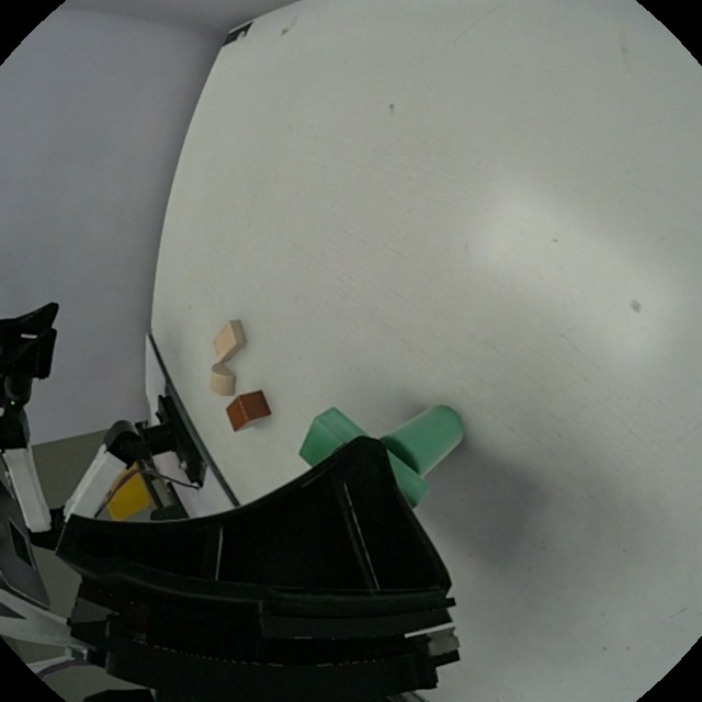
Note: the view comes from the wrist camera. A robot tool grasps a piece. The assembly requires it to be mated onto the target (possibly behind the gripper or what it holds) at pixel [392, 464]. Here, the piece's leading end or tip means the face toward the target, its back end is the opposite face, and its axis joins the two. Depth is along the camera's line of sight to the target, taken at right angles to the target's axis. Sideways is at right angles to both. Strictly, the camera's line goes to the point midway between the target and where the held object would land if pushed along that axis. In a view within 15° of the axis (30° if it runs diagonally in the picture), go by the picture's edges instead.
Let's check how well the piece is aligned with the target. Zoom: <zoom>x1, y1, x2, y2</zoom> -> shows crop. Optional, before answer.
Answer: <zoom>280, 360, 470, 550</zoom>
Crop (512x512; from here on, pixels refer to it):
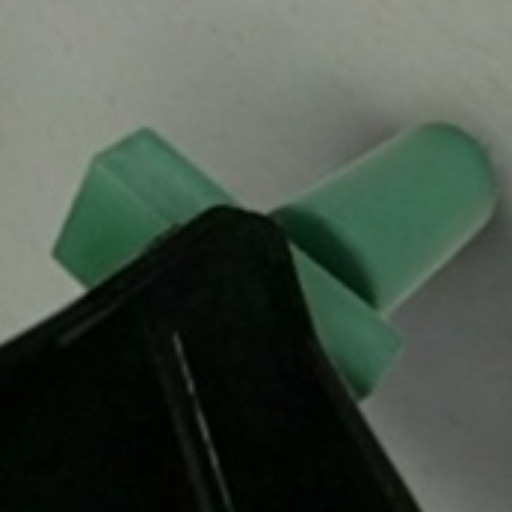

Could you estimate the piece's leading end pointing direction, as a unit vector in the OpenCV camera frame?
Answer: [0.57, -0.24, 0.79]

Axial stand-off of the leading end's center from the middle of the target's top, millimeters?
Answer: 9.5 mm

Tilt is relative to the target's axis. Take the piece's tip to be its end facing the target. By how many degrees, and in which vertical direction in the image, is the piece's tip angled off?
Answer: 8° up

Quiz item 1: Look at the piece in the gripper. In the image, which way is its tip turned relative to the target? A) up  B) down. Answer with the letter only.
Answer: A

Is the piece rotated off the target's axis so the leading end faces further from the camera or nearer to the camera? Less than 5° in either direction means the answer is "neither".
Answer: neither

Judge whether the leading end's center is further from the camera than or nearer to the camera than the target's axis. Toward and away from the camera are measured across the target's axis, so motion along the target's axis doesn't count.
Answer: further

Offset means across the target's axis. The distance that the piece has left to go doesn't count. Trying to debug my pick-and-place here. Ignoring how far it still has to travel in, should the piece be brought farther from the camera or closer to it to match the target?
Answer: Closer

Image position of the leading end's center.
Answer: [241, 276]

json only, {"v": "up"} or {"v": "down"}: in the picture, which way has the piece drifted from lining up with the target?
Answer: {"v": "up"}

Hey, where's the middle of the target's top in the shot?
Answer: [304, 281]

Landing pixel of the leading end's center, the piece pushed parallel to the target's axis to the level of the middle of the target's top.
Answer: [272, 257]

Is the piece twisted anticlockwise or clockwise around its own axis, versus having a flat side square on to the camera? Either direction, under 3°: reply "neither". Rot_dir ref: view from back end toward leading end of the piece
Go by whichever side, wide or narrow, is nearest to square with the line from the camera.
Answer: anticlockwise

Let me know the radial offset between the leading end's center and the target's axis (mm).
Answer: 8.2 mm
